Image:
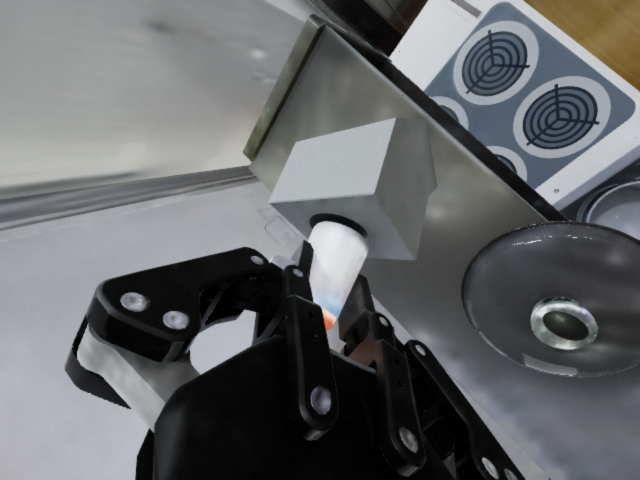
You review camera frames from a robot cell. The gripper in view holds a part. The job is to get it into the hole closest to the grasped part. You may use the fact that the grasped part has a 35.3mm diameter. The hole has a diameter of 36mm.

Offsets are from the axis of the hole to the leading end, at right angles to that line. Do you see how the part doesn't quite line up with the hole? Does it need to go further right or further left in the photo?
It needs to go further left.
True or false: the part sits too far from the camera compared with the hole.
True
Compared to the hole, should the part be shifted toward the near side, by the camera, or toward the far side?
Toward the near side, 3.7 mm.
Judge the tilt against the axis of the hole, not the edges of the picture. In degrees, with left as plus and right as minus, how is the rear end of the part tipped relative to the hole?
+5.3°
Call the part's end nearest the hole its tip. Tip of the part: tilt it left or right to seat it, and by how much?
Left by 5.3°
